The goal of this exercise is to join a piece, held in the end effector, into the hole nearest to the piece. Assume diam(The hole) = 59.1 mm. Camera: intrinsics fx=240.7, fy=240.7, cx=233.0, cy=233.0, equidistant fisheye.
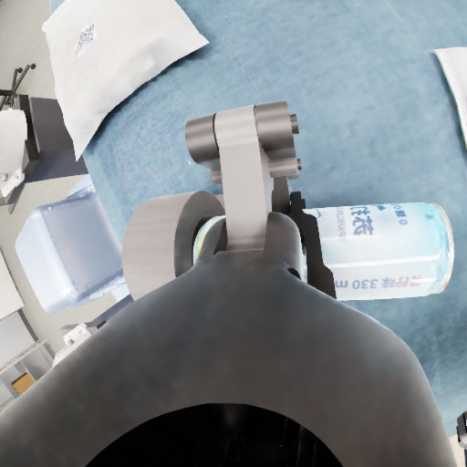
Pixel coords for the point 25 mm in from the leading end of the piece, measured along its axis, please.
[245, 256]
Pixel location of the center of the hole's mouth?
[211, 256]
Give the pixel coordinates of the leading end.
[211, 256]
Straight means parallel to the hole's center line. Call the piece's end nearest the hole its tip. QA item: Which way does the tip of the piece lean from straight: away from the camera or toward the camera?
The tip leans 4° away from the camera.
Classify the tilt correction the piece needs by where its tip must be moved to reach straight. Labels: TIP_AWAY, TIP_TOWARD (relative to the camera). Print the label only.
TIP_TOWARD
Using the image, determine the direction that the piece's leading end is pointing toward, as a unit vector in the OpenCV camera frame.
[-0.91, 0.05, 0.40]
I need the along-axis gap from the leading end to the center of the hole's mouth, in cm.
0.24
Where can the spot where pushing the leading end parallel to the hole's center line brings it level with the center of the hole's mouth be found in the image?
[208, 256]
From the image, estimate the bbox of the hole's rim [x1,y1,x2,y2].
[191, 215, 226, 297]
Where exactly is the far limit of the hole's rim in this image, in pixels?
[226, 256]
